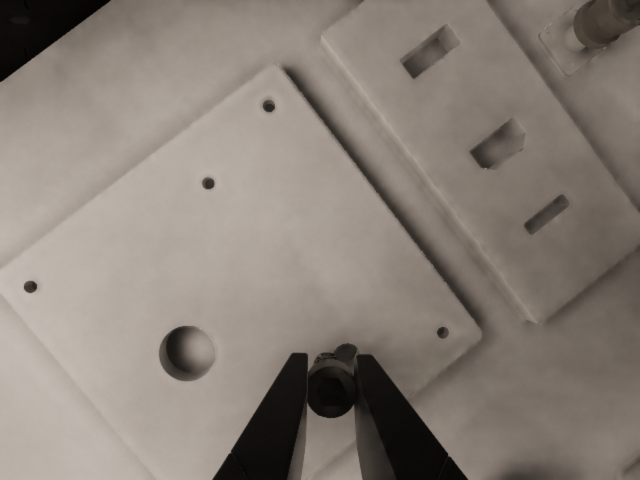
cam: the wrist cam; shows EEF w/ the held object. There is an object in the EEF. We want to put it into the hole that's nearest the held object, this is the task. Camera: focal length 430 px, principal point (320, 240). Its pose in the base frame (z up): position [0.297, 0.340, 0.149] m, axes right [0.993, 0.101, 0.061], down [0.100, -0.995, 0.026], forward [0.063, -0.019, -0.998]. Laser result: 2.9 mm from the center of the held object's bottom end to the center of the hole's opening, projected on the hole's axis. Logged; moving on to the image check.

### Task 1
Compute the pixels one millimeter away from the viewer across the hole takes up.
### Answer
3.1
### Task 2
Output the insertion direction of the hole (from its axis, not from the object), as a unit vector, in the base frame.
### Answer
[0.00, 0.00, -1.00]
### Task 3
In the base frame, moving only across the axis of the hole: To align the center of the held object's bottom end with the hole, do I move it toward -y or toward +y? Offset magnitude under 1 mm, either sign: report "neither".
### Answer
+y
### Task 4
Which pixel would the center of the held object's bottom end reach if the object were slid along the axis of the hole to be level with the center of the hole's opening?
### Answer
(325, 362)
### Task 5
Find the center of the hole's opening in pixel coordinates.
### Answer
(347, 357)
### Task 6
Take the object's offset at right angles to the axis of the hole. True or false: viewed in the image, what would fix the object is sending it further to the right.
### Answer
True
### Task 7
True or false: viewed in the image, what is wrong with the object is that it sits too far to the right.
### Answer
False
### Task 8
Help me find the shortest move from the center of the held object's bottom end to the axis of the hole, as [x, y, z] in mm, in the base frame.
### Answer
[6.7, 2.0, 0.0]
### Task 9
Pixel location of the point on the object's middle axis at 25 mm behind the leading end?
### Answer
(330, 388)
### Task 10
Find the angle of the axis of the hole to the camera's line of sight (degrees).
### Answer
18 degrees
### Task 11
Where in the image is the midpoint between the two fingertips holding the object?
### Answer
(325, 368)
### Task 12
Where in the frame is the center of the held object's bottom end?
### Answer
(326, 364)
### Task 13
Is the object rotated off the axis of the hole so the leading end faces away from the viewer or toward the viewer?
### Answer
away
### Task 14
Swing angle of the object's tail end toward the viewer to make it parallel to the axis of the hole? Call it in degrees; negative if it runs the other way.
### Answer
-5
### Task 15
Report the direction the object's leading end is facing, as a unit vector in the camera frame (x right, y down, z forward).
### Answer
[-0.03, 0.05, 1.00]
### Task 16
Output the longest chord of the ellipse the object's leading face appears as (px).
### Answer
27 px
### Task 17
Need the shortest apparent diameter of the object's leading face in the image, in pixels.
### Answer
26 px
